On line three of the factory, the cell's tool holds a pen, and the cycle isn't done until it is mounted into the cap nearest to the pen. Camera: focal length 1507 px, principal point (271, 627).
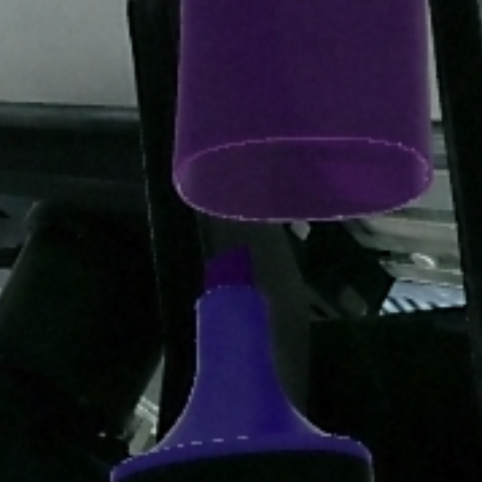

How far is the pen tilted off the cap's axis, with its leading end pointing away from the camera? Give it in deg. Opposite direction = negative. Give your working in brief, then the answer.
If it were straight, the pen would be seen about 61° from end-on
It's seen about 60° from end-on
Its rear end leans 61 - 60 = 1° towards the camera, so its leading end points away from the camera
So: 1
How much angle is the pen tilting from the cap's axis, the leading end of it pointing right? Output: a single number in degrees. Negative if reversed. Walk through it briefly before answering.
Leading end at (229, 247)
20 mm back along its center line: (238, 416)
If it were straight, that would be at (225, 417)
The difference has a component of 13.1 px right
At about 9.41 px/mm, that's 13.1 / 9.41 = 1.4 mm
Its rear end leans asin(1.4 / 20) = 4° that way, so its leading end points left
So: -4
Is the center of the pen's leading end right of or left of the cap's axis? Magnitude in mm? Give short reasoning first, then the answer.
Leading end at (229, 247), cap at (302, 181)
Gap along the axis ≈ 2.2 mm
Pushed straight in, it lands at (229, 230)
Its miss has a component of 72.5 px left
Scale that way ≈ 9.35 px/mm
Offset = 72.5 / 9.35 = 7.8 mm
So: Left, 7.8 mm
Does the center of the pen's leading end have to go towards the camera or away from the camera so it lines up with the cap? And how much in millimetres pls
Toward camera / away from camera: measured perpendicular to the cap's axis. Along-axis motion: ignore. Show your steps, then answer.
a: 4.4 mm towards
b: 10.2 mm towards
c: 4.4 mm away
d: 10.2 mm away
Leading end at (229, 247), cap at (302, 181)
Gap along the axis ≈ 2.2 mm
Pushed straight in, it lands at (229, 230)
Its miss has a component of 50.2 px away from the camera
Scale that way ≈ 4.93 px/mm
Offset = 50.2 / 4.93 = 10.2 mm
So: b
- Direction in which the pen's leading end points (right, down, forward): [-0.06, -0.96, 0.27]
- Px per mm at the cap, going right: 9.6
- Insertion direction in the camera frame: [0.01, -0.97, 0.26]
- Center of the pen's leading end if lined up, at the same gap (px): (302, 199)
